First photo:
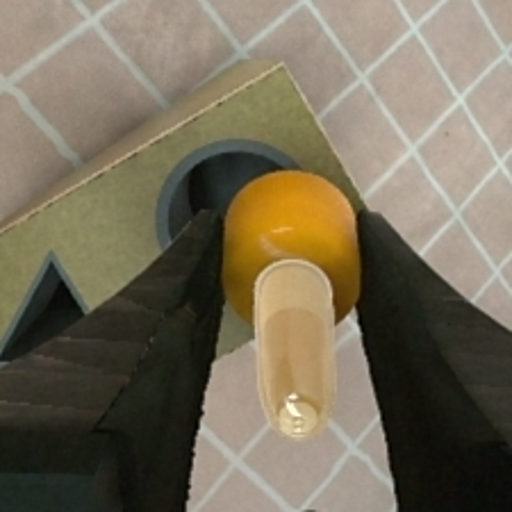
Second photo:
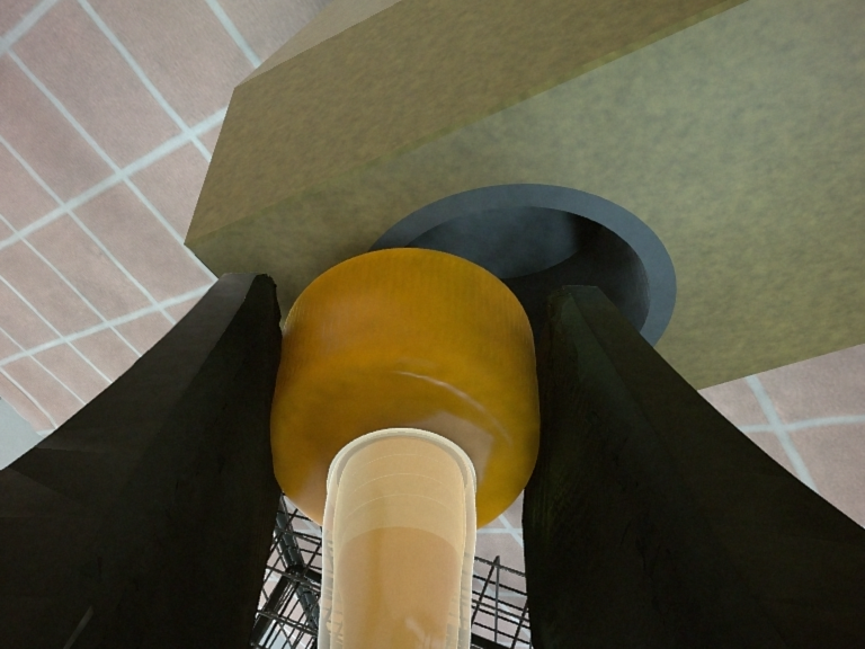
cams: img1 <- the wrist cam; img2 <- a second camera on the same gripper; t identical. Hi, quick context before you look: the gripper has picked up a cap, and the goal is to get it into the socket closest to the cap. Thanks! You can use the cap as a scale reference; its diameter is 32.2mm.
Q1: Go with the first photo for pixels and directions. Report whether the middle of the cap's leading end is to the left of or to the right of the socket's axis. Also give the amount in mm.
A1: Right, 13.4 mm
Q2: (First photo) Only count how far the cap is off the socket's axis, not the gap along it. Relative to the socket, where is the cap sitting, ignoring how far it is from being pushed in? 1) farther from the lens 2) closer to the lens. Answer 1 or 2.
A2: 2
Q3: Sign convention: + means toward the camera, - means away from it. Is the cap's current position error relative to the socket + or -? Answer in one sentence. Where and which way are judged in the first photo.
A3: The error is +.
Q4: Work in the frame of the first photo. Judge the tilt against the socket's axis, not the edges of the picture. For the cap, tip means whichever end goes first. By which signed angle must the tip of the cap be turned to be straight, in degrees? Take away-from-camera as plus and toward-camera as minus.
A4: +12.2°
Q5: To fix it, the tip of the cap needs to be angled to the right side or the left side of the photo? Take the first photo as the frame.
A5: It needs to be angled to the right side.
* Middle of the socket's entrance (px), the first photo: (237, 221)
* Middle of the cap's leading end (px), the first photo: (290, 228)
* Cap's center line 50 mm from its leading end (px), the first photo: (301, 426)
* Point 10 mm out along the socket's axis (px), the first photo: (233, 236)
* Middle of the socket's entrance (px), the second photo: (510, 314)
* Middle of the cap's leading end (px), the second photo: (408, 351)
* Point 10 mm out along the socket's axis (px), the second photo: (515, 372)
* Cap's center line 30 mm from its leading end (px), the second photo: (397, 537)
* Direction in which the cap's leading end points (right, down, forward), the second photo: [0.01, -0.58, 0.82]
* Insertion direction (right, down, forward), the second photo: [0.00, -0.74, 0.67]
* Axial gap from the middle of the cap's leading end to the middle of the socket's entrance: 6.5 mm
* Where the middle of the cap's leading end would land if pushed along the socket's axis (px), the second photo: (409, 314)
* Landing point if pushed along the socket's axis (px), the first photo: (289, 218)
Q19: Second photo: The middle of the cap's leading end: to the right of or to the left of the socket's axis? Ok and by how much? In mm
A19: Left, 13.6 mm
